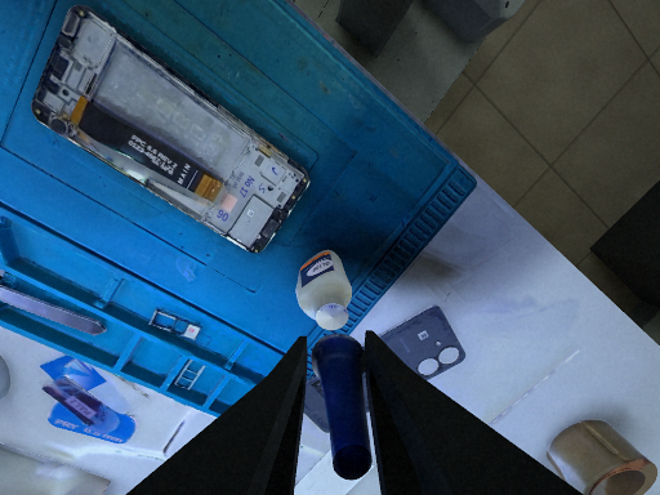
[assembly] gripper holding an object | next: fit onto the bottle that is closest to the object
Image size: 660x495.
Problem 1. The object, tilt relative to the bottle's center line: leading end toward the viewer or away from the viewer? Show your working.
If it were straight, the object would be seen about 41° from end-on
It's seen about 32° from end-on
Its back end leans 41 - 32 = 9° toward the viewer, so its leading end points away from the viewer
Answer: away
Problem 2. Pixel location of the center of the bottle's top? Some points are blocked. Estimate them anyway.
[332, 317]
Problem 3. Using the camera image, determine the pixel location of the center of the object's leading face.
[337, 355]
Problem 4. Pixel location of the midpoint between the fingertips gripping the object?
[335, 344]
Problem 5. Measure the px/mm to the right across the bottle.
1.9
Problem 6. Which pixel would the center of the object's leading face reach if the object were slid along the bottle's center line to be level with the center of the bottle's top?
[331, 317]
